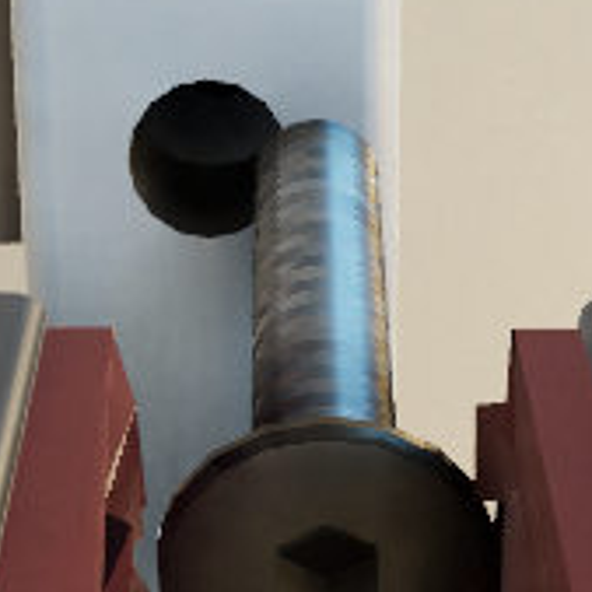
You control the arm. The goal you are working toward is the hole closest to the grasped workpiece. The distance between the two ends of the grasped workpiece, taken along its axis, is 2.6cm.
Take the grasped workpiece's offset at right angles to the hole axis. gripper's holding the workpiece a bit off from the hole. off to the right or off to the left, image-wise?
to the right
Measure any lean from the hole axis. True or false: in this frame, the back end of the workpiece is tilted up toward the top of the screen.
False
